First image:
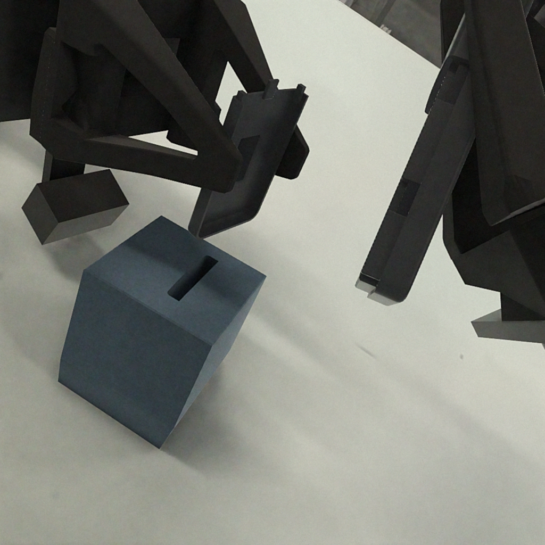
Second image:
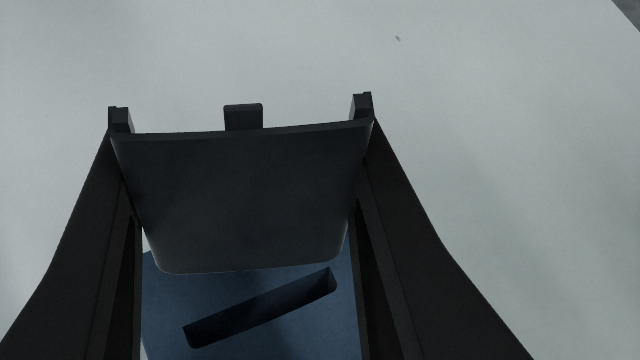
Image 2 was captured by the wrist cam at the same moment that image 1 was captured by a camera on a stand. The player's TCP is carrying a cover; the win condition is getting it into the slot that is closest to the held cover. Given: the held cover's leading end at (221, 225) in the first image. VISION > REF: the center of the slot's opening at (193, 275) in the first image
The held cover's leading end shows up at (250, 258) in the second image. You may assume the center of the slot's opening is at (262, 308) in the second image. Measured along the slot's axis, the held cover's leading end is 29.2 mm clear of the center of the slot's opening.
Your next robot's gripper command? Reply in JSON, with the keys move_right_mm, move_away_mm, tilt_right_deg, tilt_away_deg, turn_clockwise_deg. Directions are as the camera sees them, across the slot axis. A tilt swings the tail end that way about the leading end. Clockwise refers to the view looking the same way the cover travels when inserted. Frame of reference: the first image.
{"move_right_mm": -2.8, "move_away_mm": 0.9, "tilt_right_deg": 1, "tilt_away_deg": 3, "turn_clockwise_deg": -17}
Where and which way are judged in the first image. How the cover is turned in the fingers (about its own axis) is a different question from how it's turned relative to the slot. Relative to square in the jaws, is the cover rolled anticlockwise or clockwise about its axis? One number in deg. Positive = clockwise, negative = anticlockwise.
-1
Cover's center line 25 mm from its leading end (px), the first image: (241, 174)
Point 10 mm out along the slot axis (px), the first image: (200, 258)
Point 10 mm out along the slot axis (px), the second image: (259, 297)
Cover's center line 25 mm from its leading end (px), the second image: (247, 209)
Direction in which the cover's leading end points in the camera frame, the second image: [-0.06, 0.44, 0.90]
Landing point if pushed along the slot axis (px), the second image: (258, 297)
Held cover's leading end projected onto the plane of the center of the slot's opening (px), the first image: (198, 279)
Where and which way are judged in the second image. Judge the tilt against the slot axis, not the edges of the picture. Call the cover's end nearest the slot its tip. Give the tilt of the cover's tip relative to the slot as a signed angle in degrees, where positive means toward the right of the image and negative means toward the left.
-3°
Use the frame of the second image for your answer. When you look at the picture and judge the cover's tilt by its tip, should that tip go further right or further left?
The tip should go further right.
